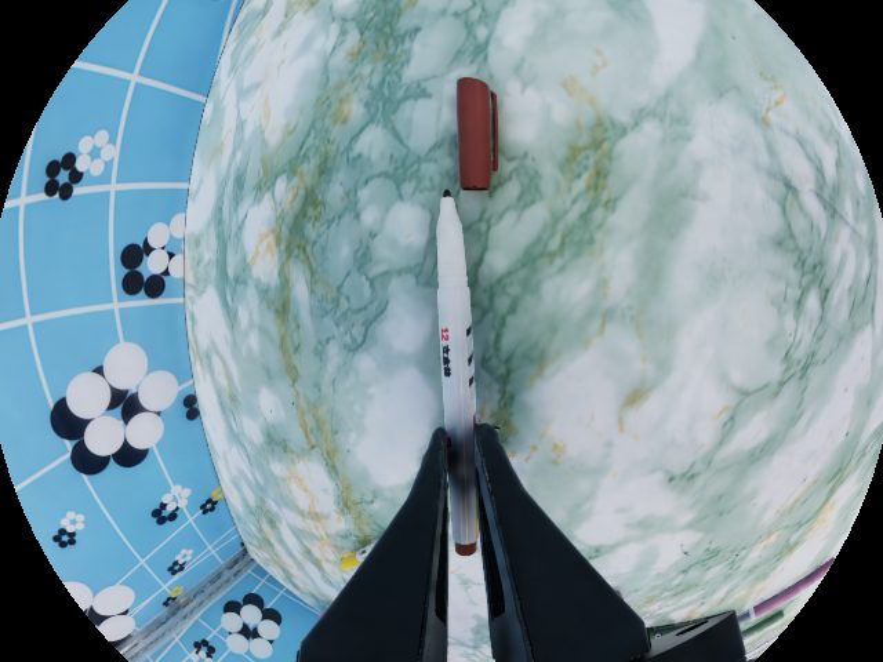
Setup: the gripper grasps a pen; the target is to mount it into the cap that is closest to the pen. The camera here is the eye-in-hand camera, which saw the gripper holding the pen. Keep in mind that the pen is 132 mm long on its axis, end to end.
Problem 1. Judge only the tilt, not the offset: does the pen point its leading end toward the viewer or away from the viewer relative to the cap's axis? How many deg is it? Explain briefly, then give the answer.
If it were straight, the pen would be seen about 81° from end-on
It's seen about 68° from end-on
Its rear end leans 81 - 68 = 13° toward the viewer, so its leading end points away from the viewer
So: away, 13°
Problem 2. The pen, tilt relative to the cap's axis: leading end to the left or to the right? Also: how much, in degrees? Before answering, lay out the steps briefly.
Leading end at (446, 189)
50 mm back along its center line: (456, 343)
If it were straight, that would be at (447, 336)
The difference has a component of 10.3 px to the right
At about 3.03 px/mm, that's 10.3 / 3.03 = 3.4 mm
Its rear end leans asin(3.4 / 50) = 4° that way, so its leading end points to the left
So: left, 4°
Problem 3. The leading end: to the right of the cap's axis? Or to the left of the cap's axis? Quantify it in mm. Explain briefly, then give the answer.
Leading end at (446, 189), cap at (475, 188)
Gap along the axis ≈ 1.1 mm
Pushed straight in, it lands at (446, 186)
Its miss has a component of 28.7 px to the left
Scale that way ≈ 3.0 px/mm
Offset = 28.7 / 3.0 = 9.6 mm
So: left, 9.6 mm
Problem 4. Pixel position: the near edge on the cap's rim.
(475, 186)
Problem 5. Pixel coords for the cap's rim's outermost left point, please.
(461, 188)
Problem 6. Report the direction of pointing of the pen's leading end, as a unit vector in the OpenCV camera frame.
[-0.06, -1.00, -0.06]
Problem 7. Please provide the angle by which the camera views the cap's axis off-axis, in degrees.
81°
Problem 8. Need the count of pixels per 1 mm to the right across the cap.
2.9
